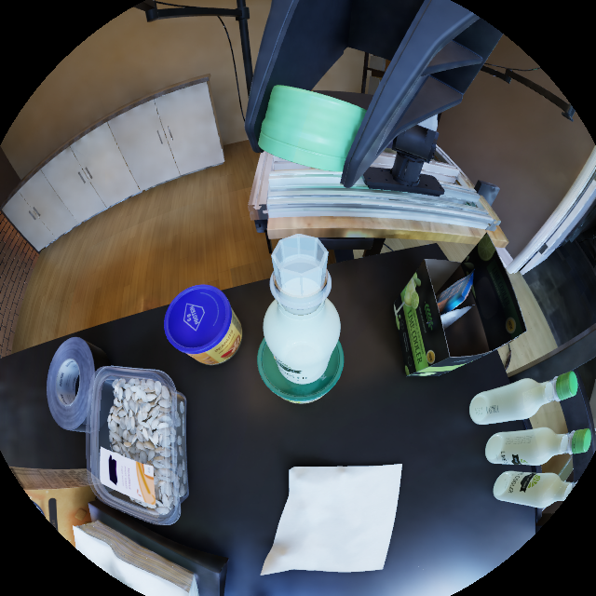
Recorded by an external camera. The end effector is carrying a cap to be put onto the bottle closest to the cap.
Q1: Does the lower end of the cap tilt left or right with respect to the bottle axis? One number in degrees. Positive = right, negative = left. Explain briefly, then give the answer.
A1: Lower end at [305, 152]
10 mm back along its center line: [316, 118]
If it were straight, that would be at [305, 118]
The difference has a component of 11.3 px right
At about 4.07 px/mm, that's 11.3 / 4.07 = 2.8 mm
Its top leans asin(2.8 / 10) = 16° that way, so its lower end points left
Answer: -16

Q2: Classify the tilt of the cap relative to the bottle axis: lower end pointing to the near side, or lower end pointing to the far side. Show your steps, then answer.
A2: If it were straight, the cap would be seen about 65° from end-on
It's seen about 76° from end-on
Its top leans 76 - 65 = 11° to the far side, so its lower end points to the near side
Answer: Near side

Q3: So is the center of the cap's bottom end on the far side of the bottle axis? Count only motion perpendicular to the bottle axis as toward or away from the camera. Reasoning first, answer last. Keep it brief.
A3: Lower end at [305, 152], bottle at [299, 253]
Gap along the axis ≈ 36.6 mm
Pushed straight on, it lands at [305, 243]
Its miss has a component of 10.5 px to the far side
Scale that way ≈ 2.02 px/mm
Offset = 10.5 / 2.02 = 5.2 mm
Answer: Yes

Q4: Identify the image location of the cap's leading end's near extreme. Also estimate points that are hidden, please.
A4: [309, 167]
